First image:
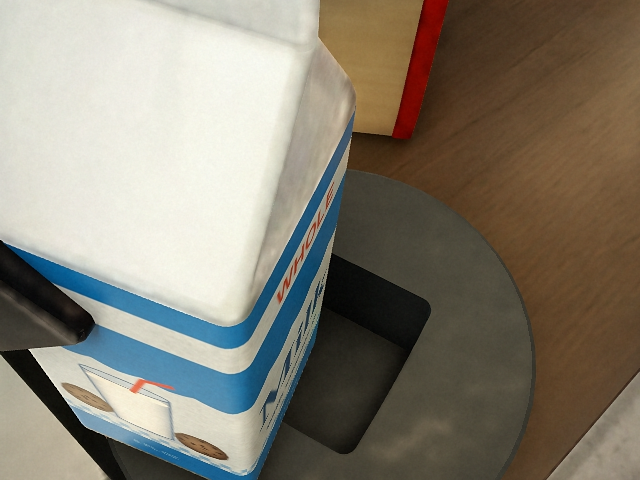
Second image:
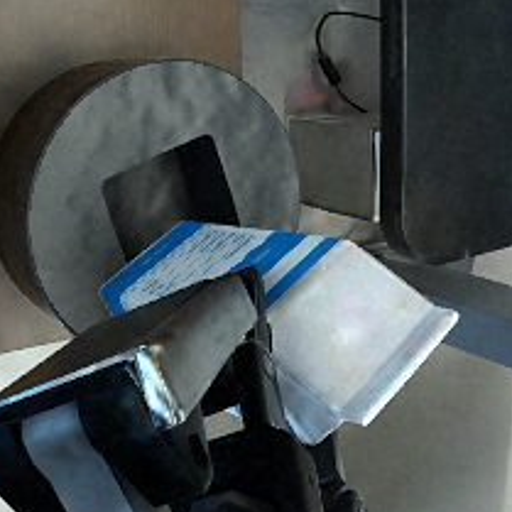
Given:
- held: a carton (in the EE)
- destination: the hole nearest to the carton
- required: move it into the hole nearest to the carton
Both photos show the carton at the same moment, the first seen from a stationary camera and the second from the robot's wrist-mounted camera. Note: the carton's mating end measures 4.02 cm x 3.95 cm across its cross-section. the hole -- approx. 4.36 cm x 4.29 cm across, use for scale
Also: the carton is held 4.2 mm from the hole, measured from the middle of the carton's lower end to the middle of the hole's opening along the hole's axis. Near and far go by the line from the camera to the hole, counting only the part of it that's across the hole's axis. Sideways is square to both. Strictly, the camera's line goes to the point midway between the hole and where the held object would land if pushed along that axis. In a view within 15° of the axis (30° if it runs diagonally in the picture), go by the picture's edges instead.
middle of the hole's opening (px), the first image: [314, 333]
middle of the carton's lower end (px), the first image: [204, 379]
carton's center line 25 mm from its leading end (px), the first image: [195, 328]
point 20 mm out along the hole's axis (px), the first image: [310, 292]
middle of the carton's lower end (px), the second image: [168, 299]
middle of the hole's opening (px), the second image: [176, 215]
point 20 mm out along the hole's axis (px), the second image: [207, 226]
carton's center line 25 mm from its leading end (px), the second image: [211, 311]
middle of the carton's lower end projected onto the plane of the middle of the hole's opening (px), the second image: [162, 296]
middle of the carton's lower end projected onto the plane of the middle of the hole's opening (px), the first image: [207, 386]

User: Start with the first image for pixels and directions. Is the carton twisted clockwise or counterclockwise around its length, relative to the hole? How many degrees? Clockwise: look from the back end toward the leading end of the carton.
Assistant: 10° counterclockwise

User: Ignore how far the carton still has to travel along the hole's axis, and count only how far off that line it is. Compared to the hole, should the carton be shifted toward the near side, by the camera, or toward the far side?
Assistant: Toward the far side, 5 mm.

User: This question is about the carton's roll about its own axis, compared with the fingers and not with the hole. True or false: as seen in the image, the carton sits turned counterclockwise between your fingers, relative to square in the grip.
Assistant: False

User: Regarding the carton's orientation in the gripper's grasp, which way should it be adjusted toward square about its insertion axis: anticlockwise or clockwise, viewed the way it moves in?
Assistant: Anticlockwise

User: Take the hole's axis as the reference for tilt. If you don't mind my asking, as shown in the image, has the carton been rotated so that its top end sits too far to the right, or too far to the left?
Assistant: Its top end sits 6° too far to the right.

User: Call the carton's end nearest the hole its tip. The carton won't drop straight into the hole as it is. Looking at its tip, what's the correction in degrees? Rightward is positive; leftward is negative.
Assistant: +6°
